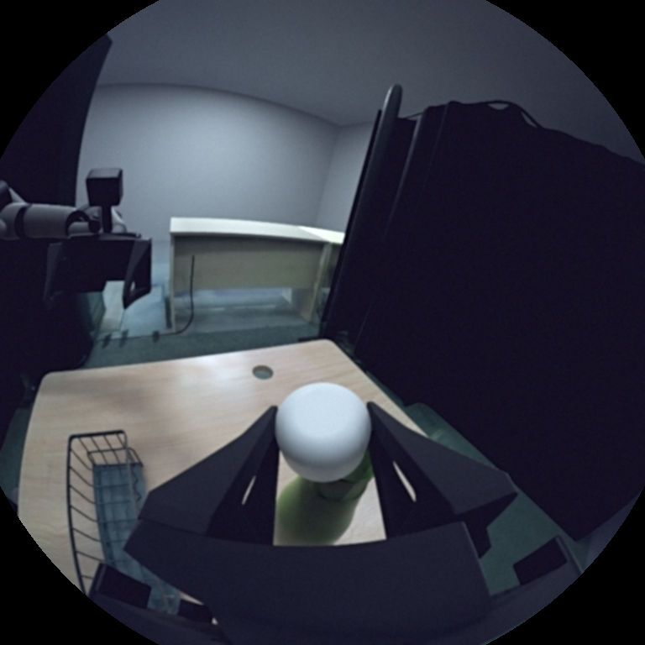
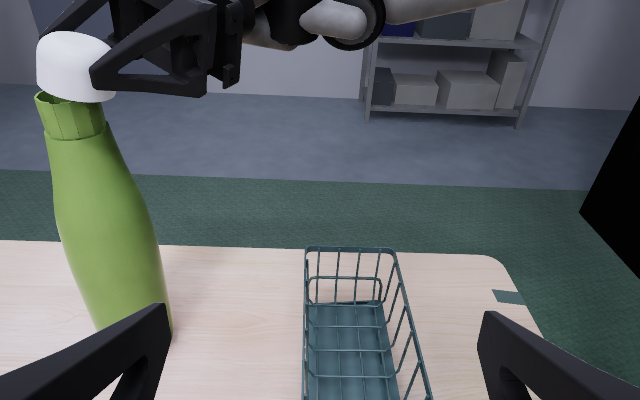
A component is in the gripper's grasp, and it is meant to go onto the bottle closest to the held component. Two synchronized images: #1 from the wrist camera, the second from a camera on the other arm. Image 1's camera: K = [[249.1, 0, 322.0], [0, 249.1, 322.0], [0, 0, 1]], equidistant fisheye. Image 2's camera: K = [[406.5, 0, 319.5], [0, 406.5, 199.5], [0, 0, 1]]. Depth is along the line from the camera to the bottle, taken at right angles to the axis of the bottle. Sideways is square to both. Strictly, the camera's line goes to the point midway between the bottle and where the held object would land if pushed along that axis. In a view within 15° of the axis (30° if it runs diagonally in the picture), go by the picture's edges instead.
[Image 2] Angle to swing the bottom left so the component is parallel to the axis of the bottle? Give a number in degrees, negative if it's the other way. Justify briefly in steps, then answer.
Bottom at (77, 86)
30 mm back along its center line: (79, 40)
If it were straight, that would be at (63, 37)
The difference has a component of 14.7 px right
At about 1.89 px/mm, that's 14.7 / 1.89 = 7.8 mm
Its tail end leans asin(7.8 / 30) = 15° that way, so its bottom points left
Answer: -15

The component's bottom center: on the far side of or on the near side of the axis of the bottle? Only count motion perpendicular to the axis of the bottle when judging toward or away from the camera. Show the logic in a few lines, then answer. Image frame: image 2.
Image 2: bottom at (77, 86), bottle at (66, 93)
Image 1: bottom at (323, 442), bottle at (350, 454)
Let g be the gap along the axis, d the offset away from image 2's camera, and s the offset to the right in image 2
s ≈ 7.5 mm
In image 2 it looks 3.2 mm out along the axis: 0.95 g + 0.31 d = 3.2
In image 1 it looks -14.9 mm across the axis (right is positive): 1.0 d + 0.06 s = -14.9
Solving: g = 8.4 mm, d = -15.4 mm
Answer: Near side
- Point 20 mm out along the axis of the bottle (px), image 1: (362, 433)
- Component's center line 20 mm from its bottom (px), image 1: (323, 424)
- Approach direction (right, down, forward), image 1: [-0.23, 0.86, 0.46]
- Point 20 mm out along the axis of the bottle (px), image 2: (57, 63)
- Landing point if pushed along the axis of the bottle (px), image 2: (81, 99)
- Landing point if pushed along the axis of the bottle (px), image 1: (319, 450)
